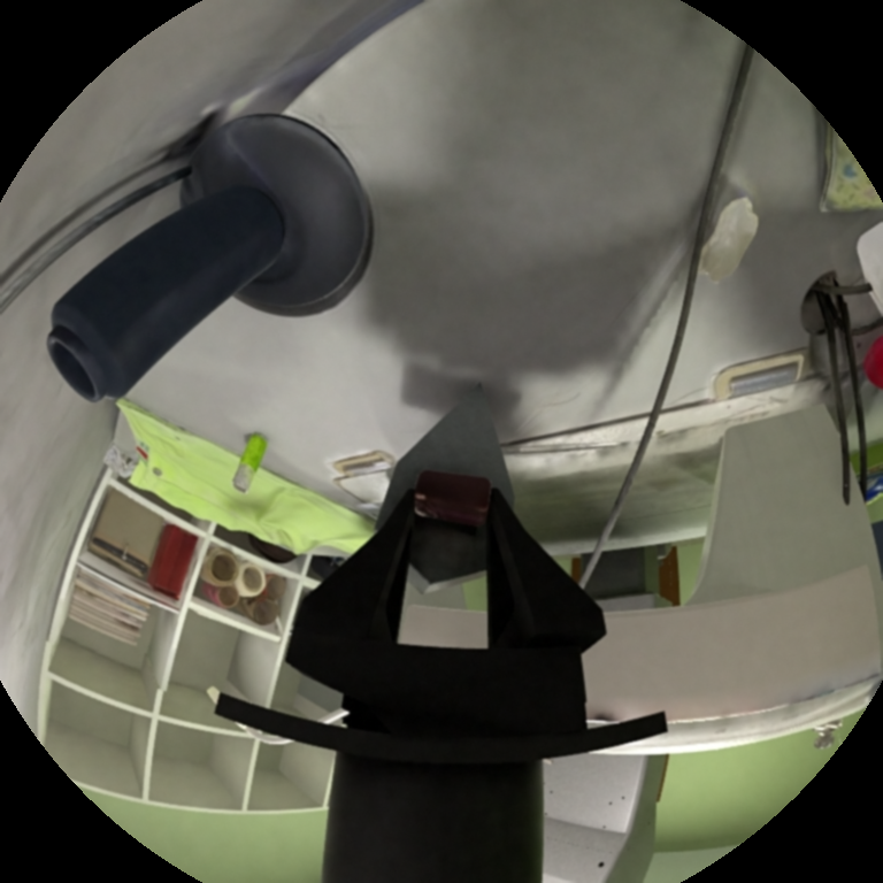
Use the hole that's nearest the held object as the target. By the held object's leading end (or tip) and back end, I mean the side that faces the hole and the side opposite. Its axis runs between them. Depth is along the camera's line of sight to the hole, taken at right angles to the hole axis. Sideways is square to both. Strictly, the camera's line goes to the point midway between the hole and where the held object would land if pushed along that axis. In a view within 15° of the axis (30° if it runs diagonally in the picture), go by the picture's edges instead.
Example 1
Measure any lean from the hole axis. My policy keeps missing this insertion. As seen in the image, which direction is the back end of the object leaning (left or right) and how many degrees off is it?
Left, 15 degrees
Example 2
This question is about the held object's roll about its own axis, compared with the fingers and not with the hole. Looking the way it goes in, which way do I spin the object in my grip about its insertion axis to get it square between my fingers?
Counterclockwise
